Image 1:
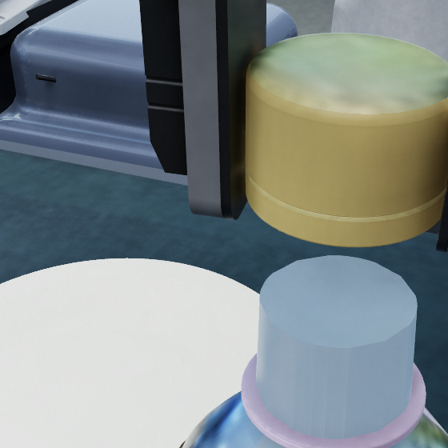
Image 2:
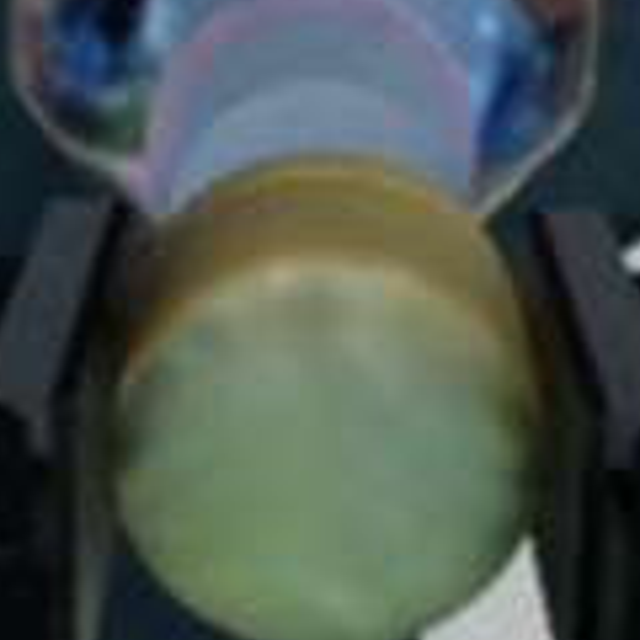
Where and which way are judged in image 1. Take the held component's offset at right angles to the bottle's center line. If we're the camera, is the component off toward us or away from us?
away from us
